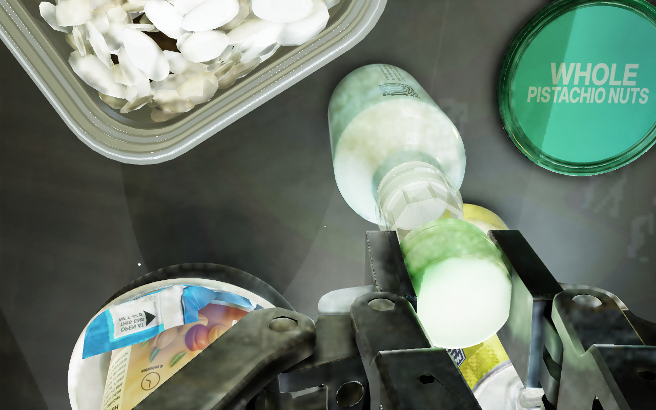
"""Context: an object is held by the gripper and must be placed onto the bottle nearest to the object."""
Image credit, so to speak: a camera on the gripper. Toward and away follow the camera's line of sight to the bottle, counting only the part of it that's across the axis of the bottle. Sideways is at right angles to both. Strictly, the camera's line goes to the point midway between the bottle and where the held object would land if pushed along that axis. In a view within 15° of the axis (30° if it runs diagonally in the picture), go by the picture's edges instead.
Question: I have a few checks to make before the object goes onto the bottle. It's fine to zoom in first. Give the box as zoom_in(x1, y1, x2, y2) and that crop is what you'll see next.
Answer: zoom_in(340, 150, 520, 330)
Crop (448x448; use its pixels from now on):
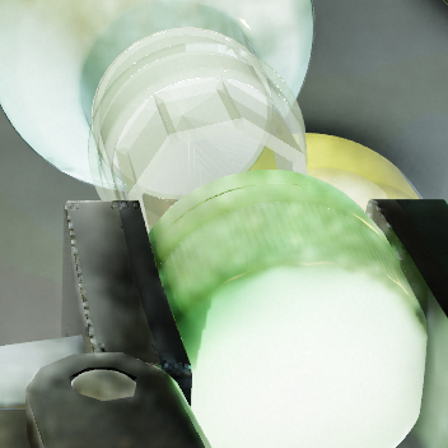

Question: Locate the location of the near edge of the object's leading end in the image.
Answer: (212, 179)

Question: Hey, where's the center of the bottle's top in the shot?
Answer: (222, 207)

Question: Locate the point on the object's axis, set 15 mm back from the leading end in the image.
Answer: (289, 366)

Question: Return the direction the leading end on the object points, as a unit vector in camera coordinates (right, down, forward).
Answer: [-0.04, -0.40, 0.91]

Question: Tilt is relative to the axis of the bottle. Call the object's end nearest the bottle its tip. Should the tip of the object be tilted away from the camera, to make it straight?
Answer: Yes

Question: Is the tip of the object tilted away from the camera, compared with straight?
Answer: No

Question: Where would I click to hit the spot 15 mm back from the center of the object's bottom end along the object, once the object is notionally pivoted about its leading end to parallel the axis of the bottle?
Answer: (288, 355)

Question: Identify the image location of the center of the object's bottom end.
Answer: (257, 285)

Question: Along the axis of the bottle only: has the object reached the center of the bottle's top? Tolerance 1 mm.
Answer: No

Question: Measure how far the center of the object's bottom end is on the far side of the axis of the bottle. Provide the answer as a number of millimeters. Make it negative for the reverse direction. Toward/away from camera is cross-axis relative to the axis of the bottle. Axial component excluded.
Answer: -0.1

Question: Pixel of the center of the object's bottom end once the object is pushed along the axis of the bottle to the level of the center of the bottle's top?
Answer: (223, 206)
